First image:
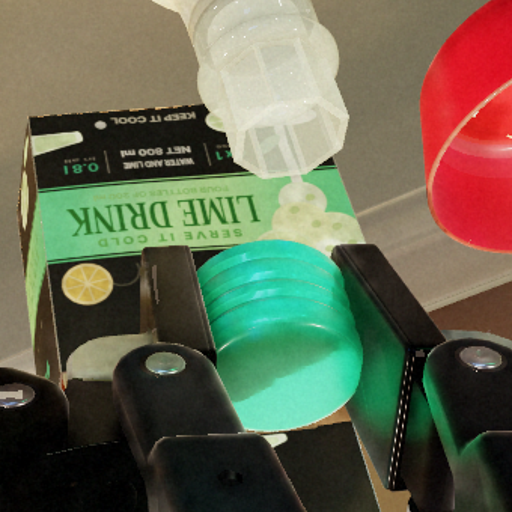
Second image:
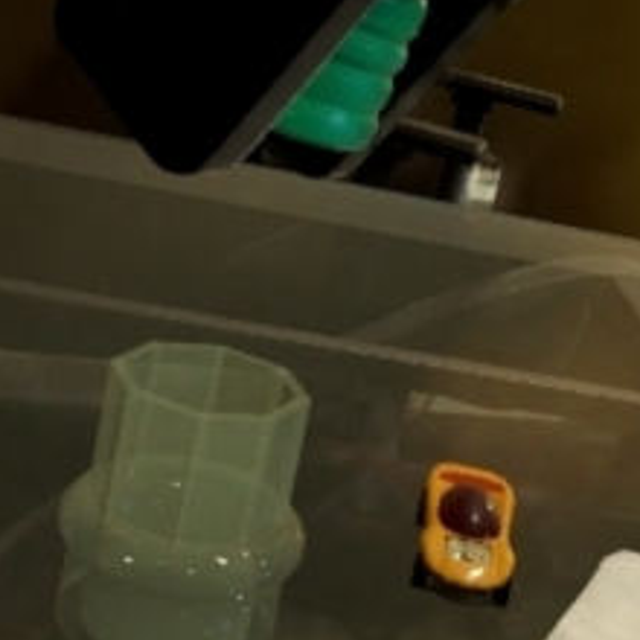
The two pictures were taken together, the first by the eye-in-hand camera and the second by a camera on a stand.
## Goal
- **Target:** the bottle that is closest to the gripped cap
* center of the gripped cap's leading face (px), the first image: (262, 296)
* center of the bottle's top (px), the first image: (290, 139)
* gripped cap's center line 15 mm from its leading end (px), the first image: (276, 369)
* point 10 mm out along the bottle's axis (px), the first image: (305, 184)
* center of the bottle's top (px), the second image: (211, 379)
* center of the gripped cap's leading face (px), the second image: (252, 101)
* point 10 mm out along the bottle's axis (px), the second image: (230, 286)
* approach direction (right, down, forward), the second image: [-0.21, 0.94, 0.26]
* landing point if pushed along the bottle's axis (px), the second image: (206, 336)
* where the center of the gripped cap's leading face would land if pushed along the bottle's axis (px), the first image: (228, 172)

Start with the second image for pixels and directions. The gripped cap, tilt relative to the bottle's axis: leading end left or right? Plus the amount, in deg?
left, 11.8°

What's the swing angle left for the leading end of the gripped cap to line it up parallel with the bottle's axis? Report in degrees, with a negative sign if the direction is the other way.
-11.8

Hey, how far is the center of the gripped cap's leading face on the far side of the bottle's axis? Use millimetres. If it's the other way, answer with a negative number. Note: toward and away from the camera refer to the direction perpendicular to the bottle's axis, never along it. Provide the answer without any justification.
+12.1

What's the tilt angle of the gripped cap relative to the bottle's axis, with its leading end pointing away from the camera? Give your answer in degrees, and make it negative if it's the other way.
-1.2

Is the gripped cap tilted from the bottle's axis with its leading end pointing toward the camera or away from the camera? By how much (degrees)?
toward, 1.2°

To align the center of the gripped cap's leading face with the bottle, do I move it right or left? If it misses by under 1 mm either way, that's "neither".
right

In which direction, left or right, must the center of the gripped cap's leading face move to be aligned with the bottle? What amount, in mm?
right, 1.3 mm
